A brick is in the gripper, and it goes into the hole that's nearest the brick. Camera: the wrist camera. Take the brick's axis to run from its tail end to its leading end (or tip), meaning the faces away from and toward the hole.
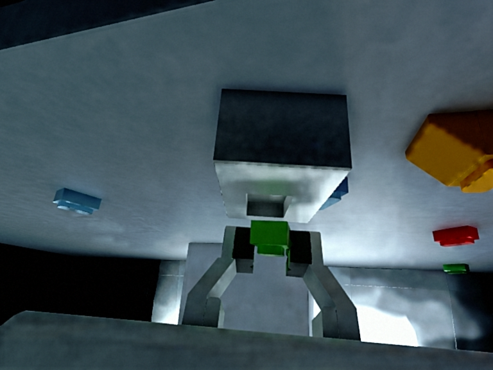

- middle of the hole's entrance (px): (267, 207)
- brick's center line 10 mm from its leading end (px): (271, 246)
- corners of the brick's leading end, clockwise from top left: (250, 219), (287, 221), (290, 230), (261, 229)
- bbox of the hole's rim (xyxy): [246, 193, 293, 218]
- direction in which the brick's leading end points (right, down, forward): [0.06, -0.96, 0.27]
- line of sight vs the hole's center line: 73°
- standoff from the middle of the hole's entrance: 8.8 mm
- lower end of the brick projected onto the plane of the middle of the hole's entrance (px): (273, 208)
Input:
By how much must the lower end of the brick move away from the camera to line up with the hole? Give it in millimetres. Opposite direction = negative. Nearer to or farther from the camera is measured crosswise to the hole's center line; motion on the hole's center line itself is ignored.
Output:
-1.5
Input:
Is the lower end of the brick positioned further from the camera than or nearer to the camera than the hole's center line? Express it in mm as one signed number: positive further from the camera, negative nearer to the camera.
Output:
1.5
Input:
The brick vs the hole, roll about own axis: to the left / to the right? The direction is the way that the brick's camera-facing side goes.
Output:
left
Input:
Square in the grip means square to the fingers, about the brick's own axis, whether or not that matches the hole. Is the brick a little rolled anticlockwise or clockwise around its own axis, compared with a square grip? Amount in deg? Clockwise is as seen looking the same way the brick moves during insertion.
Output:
anticlockwise, 9°
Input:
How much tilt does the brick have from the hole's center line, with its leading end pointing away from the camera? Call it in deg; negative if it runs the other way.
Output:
-6
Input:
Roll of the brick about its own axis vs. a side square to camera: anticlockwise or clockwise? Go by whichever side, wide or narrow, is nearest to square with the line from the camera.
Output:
anticlockwise
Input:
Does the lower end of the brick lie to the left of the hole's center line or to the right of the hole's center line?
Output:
right
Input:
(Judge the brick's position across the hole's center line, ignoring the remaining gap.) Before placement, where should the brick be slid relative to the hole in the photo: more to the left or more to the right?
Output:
It should be slid more to the left.
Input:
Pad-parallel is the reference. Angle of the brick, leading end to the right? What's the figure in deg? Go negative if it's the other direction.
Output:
-1
